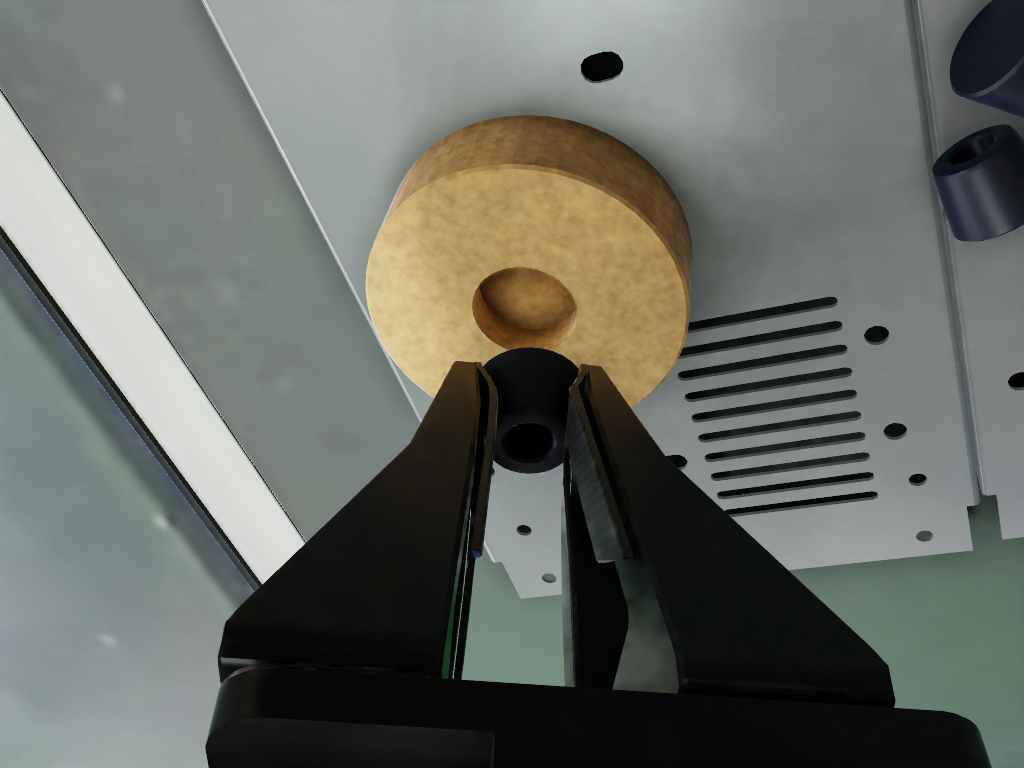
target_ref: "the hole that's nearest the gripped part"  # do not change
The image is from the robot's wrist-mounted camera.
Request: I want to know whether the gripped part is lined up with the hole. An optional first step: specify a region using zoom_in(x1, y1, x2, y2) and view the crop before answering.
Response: zoom_in(390, 230, 700, 540)
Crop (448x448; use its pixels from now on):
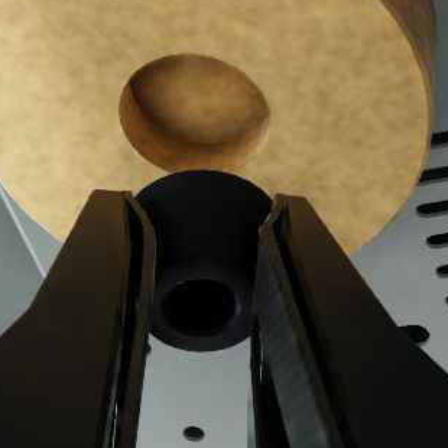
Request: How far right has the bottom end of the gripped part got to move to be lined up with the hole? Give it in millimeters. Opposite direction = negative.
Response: -4.0
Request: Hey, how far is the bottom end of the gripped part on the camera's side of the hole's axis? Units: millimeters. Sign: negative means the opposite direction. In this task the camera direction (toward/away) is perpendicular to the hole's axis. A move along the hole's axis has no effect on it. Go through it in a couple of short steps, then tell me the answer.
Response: Leading end at (202, 230), hole at (194, 117)
Gap along the axis ≈ 27.6 mm
Pushed straight in, it lands at (232, 89)
Its miss has a component of 36.2 px towards the camera
Scale that way ≈ 6.36 px/mm
Offset = 36.2 / 6.36 = 5.7 mm
Answer: 5.7
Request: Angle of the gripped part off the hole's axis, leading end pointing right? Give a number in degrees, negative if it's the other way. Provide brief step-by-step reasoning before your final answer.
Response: Leading end at (202, 230)
10 mm back along its center line: (201, 291)
If it were straight, that would be at (189, 290)
The difference has a component of 11.4 px right
At about 9.27 px/mm, that's 11.4 / 9.27 = 1.2 mm
Its rear end leans asin(1.2 / 10) = 7° that way, so its leading end points left
Answer: -7
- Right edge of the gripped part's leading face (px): (282, 242)
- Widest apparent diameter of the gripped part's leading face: 163 px
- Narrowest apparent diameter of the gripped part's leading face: 123 px
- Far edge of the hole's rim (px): (181, 175)
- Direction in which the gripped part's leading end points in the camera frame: [0.03, -0.65, 0.76]
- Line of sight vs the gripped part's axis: 41 degrees
